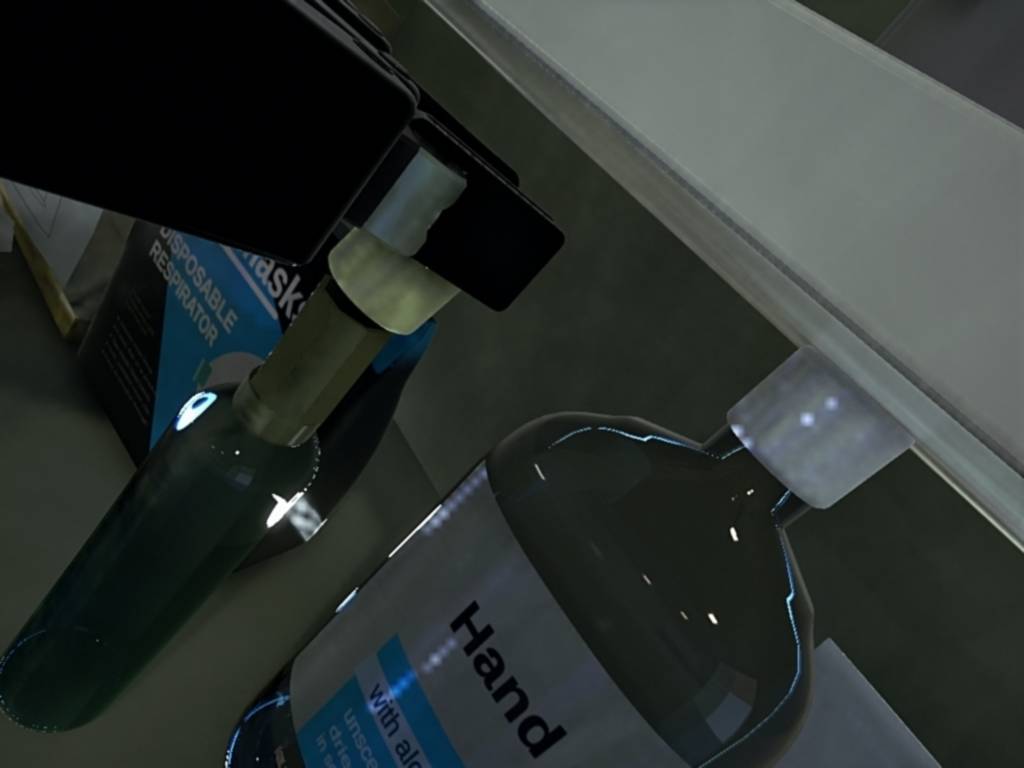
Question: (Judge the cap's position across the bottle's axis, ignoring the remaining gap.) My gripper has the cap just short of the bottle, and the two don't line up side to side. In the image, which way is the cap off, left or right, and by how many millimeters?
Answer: Right, 1 mm
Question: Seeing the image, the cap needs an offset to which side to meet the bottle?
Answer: The left
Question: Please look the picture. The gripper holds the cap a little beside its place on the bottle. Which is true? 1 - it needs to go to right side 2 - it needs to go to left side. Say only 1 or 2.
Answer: 2
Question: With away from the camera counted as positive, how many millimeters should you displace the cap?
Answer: 2 mm
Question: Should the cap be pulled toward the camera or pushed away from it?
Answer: pushed
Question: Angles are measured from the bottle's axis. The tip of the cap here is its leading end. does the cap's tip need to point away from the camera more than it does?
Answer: yes
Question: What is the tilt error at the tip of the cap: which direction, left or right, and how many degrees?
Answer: Left, 8°
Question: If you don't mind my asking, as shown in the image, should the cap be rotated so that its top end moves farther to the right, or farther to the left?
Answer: Its top end should move 8° farther to the left.
